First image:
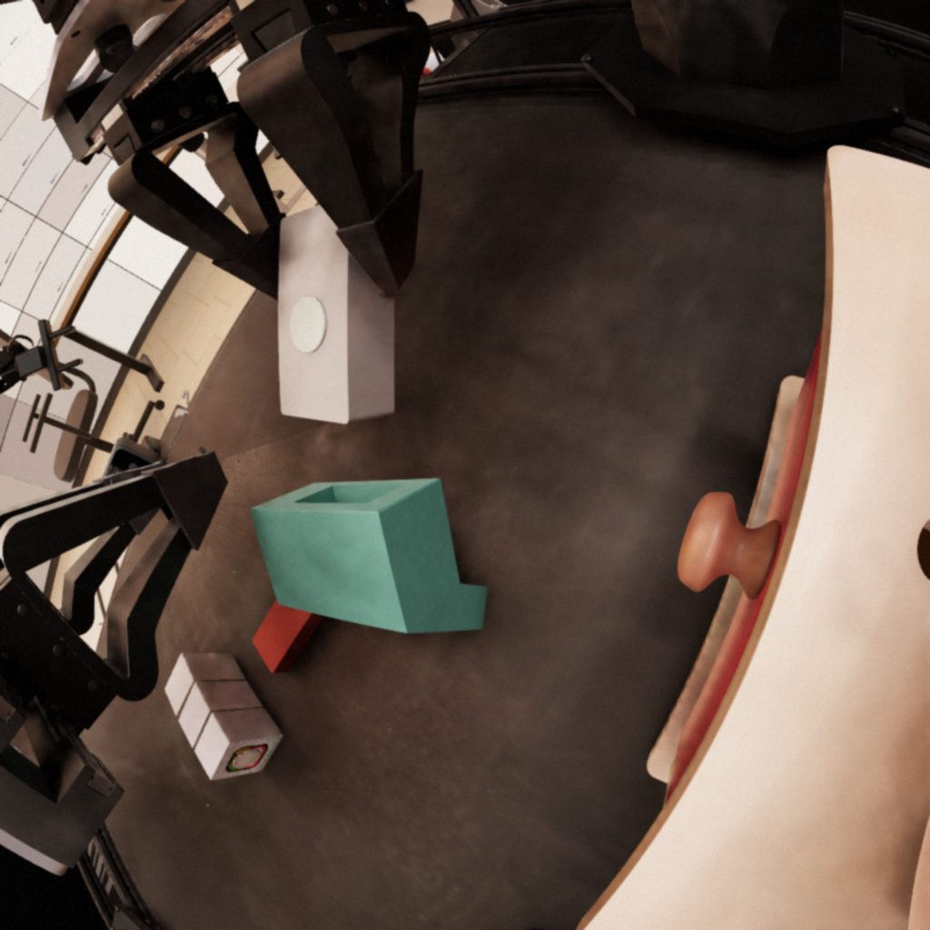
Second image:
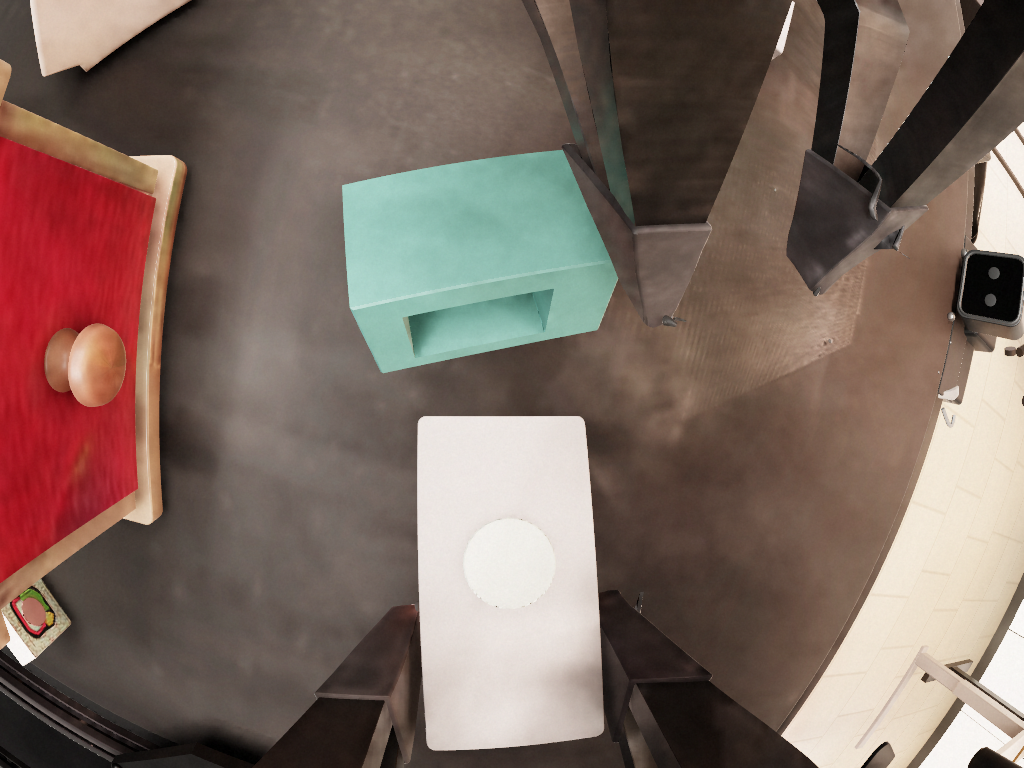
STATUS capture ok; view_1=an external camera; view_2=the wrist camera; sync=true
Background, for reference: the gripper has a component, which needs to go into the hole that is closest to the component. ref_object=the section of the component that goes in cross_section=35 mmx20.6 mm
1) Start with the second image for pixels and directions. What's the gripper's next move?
Swing the component's back end 11 degrees to the right, pivoting on its leading end. Turn it 5 degrees anticlockwise, as seen from its back end. Move the component 1.8 mm to the right. Then push it straight in.

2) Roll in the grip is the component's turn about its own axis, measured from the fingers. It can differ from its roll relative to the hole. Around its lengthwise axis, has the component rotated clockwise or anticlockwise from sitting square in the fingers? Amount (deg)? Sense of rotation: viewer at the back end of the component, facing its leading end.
clockwise, 7 degrees

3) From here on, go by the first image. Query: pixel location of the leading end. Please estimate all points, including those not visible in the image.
(335, 414)

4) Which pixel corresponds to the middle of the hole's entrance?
(347, 493)

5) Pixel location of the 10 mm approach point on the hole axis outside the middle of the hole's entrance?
(341, 465)

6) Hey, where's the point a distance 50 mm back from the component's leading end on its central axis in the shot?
(334, 264)

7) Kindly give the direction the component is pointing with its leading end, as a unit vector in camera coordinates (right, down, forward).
[-0.02, 0.96, 0.27]

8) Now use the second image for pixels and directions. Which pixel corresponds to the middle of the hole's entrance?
(479, 325)

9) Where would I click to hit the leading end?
(497, 429)

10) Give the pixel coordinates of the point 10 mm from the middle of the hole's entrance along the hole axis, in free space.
(488, 360)

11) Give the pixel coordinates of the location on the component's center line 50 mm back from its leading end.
(507, 654)

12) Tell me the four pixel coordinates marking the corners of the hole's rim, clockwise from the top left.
(402, 317), (554, 288), (544, 332), (415, 358)

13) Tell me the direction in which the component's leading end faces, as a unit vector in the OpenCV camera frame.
[-0.04, -0.93, 0.36]

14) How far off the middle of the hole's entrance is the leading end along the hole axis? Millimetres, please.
27.2 mm

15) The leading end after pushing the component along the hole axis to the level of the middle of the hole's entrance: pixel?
(472, 326)

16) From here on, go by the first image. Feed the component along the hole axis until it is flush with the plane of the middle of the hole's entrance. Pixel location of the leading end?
(351, 493)

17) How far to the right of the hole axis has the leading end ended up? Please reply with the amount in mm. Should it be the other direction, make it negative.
1.4

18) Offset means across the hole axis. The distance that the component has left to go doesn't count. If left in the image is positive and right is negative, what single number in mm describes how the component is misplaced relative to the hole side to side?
-1.4 mm
